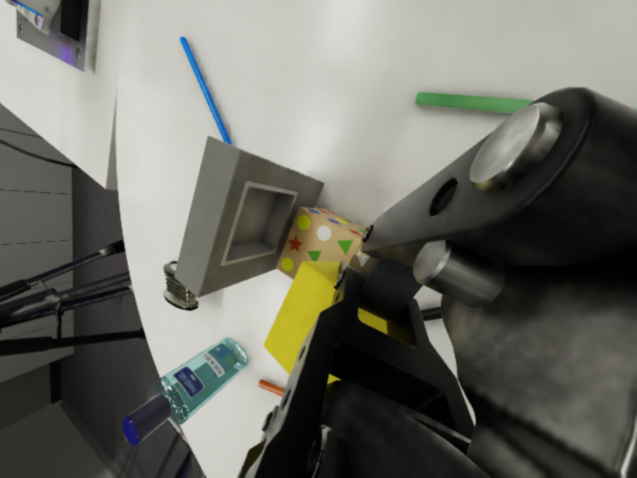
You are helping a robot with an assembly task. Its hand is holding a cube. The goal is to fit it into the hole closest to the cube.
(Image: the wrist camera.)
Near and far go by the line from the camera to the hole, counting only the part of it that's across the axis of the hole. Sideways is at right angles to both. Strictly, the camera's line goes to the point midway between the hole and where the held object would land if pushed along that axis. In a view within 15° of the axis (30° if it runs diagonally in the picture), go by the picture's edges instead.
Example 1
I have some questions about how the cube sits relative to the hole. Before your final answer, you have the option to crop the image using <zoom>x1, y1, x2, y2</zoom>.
<zoom>120, 160, 410, 450</zoom>
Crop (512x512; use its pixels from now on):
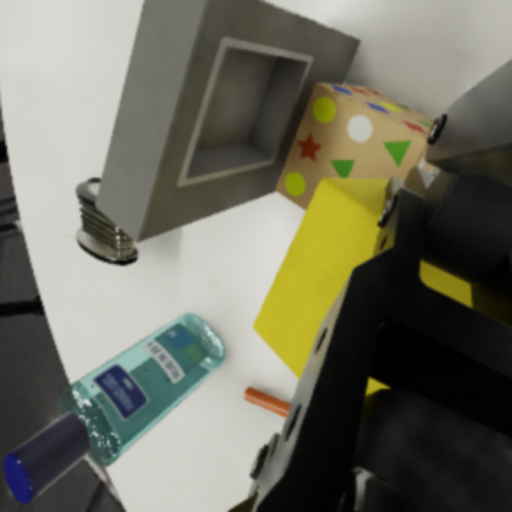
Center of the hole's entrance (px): (253, 114)
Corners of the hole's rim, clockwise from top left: (226, 45), (308, 61), (271, 159), (184, 179)
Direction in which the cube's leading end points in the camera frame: [-0.76, -0.43, 0.49]
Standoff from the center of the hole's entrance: 56.1 mm
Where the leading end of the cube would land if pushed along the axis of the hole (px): (214, 162)
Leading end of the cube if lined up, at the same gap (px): (370, 183)
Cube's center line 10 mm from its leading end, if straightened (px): (357, 258)
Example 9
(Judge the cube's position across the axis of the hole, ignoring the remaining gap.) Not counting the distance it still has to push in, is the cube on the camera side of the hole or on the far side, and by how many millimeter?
On the camera side, 3.0 mm.
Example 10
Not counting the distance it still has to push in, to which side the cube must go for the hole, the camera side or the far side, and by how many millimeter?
To the far side, 3.0 mm.
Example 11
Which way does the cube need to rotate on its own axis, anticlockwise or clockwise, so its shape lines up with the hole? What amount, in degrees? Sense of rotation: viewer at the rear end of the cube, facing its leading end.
Anticlockwise, 7 degrees
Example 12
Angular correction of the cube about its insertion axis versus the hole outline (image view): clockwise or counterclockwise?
counterclockwise
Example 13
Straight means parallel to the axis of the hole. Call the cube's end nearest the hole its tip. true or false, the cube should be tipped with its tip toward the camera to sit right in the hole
true
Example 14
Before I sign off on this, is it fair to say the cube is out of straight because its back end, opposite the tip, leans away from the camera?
No
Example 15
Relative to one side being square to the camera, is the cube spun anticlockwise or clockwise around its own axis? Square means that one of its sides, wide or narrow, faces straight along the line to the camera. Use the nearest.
Anticlockwise
